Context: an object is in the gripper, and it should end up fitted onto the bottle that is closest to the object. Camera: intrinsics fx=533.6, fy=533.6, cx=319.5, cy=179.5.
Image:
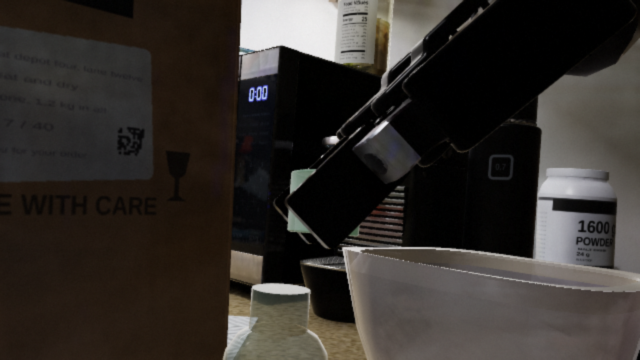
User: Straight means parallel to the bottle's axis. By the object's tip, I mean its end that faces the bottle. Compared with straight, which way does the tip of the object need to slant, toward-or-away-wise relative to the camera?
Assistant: Away from the camera
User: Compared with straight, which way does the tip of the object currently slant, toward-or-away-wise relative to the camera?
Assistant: Toward the camera
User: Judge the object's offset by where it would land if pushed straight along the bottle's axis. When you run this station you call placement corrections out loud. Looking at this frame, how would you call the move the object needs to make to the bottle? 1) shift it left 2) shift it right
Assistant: 1
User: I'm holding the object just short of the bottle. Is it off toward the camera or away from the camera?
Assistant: It's off away from the camera.
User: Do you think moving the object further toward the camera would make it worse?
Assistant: No
